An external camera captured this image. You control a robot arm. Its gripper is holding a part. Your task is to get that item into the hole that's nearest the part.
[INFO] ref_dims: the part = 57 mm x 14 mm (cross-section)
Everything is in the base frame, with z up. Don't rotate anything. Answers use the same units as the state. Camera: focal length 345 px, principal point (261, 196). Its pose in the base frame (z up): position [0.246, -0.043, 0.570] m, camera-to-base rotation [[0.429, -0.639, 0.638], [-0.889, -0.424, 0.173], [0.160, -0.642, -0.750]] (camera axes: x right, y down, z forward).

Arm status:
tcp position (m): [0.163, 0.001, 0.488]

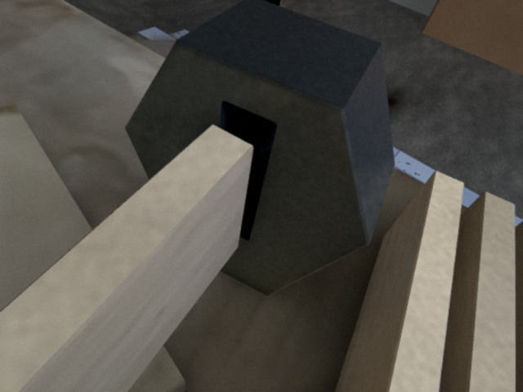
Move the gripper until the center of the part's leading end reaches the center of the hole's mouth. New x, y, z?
[0.170, 0.001, 0.488]
